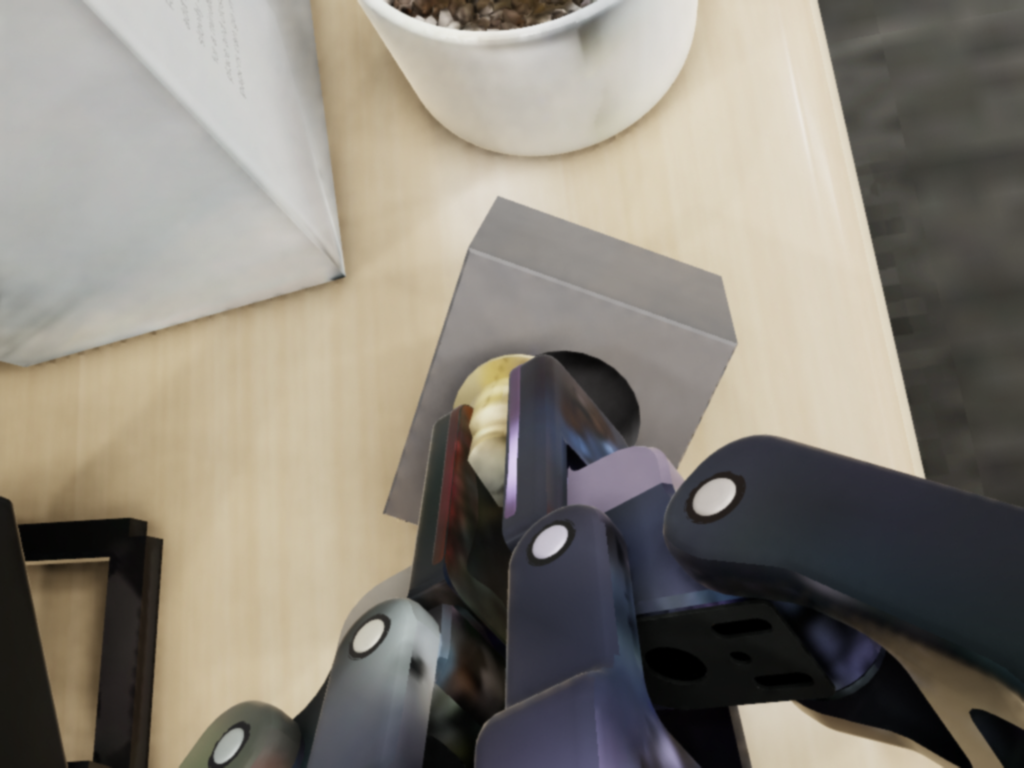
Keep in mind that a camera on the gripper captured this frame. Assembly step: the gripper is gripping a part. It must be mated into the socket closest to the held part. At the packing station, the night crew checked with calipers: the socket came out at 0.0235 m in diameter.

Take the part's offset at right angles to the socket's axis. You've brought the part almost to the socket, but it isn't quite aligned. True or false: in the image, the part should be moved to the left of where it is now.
False

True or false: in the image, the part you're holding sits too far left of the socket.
True

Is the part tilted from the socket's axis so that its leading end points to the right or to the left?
right

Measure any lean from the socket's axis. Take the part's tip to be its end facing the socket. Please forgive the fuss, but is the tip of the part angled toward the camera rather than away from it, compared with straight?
No

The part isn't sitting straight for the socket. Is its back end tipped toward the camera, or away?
Toward
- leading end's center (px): [520, 419]
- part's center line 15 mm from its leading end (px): [502, 452]
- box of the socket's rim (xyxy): [491, 350, 640, 483]
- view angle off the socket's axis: 27°
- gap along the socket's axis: 3 mm
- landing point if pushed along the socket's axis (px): [522, 410]
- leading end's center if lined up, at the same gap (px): [563, 429]
